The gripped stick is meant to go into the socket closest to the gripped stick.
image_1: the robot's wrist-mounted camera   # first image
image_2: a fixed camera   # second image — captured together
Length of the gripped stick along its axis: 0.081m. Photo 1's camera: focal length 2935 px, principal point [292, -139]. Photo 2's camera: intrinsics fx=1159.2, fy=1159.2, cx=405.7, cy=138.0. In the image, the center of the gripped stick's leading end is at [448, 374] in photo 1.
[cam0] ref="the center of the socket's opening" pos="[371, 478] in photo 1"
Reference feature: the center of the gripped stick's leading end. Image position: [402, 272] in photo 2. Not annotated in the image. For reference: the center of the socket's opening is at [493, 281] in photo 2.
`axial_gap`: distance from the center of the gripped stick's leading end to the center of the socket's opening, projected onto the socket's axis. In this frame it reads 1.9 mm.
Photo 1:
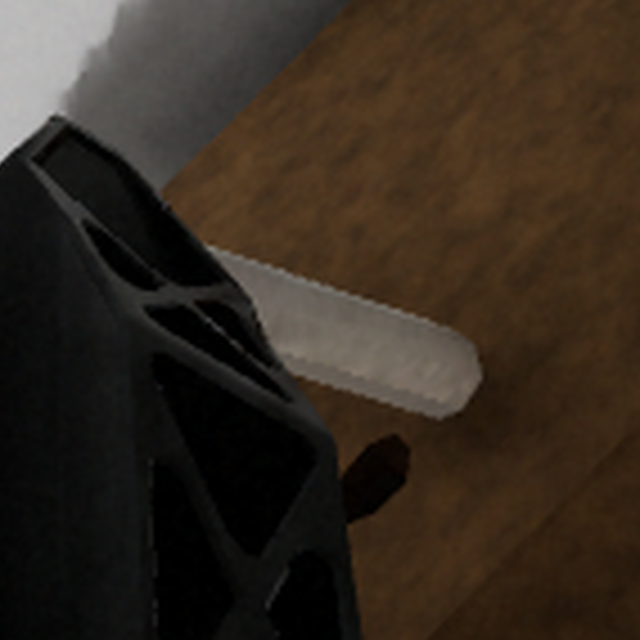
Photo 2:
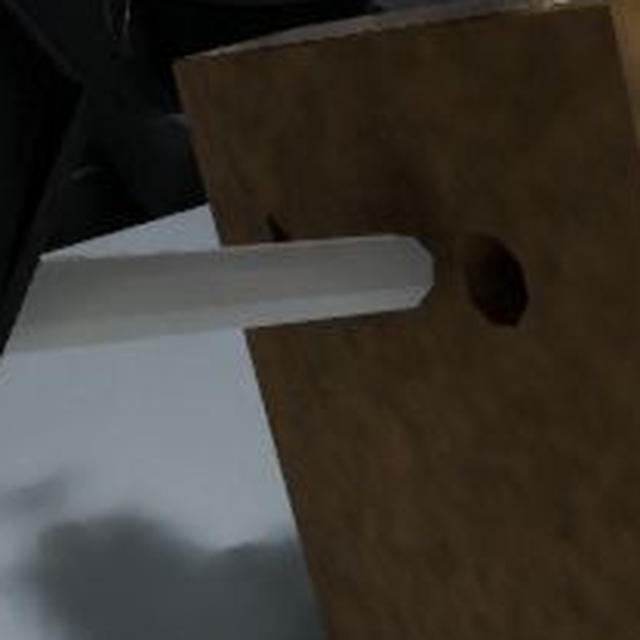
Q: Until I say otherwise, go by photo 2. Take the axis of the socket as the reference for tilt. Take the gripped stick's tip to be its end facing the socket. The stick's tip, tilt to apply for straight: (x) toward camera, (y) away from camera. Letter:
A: x

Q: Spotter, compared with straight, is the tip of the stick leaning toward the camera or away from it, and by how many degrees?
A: Away from the camera, 23°

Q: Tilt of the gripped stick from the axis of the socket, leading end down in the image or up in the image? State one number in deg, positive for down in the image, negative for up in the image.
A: +11

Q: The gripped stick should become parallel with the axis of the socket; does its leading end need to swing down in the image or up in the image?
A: Up

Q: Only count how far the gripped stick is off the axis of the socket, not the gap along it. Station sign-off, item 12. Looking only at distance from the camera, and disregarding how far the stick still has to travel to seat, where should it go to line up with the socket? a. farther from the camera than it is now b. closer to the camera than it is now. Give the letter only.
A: b

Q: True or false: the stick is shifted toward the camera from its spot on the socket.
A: False
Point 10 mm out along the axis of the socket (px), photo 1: [291, 404]
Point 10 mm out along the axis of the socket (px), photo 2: [391, 327]
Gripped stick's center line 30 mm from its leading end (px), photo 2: [111, 295]
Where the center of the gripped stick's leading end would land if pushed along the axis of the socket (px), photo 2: [420, 265]
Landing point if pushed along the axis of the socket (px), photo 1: [463, 389]

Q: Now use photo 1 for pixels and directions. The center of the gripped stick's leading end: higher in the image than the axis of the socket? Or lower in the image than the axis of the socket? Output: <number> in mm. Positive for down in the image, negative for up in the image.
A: -10

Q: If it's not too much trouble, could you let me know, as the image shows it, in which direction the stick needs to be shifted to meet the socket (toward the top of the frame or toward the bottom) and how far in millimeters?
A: Toward the bottom of the frame, 10 mm
